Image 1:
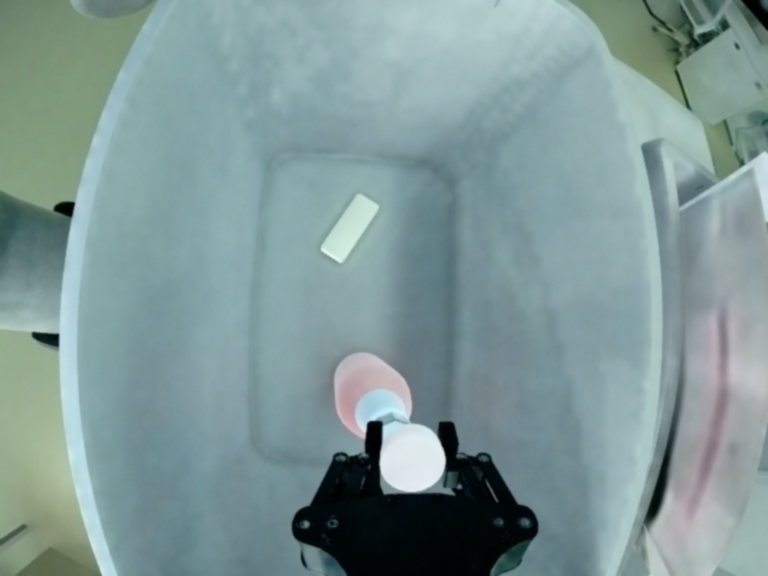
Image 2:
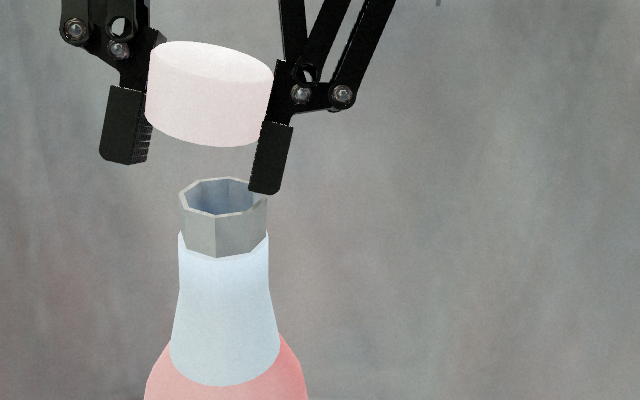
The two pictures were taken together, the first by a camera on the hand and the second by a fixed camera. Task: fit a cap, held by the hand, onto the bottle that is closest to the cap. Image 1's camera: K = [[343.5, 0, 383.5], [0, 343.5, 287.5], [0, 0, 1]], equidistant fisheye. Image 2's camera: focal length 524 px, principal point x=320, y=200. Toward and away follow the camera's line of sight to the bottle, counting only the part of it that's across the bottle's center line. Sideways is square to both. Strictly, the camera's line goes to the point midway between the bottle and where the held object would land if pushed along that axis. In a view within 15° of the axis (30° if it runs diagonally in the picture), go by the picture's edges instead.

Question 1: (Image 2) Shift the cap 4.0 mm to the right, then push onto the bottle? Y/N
No. Swing the cap's rear end 10° to the left and 2° away from the viewer, pivoting on its leading end. Then make that move, and push it straight on.
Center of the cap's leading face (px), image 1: x=411, y=451
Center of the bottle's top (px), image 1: x=394, y=439
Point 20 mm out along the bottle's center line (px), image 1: x=402, y=452
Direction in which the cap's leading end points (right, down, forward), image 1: [0.02, 0.11, 0.99]
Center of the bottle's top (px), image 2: x=222, y=195
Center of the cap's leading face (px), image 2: x=205, y=120
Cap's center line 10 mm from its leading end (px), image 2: x=211, y=83
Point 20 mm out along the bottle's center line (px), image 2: x=221, y=128
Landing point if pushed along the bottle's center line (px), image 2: x=208, y=196
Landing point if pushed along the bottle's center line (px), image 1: x=401, y=437

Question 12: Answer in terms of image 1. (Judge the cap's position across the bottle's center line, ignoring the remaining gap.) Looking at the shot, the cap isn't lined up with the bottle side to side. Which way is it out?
Right

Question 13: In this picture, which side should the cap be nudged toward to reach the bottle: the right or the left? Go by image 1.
It should be nudged toward the left.
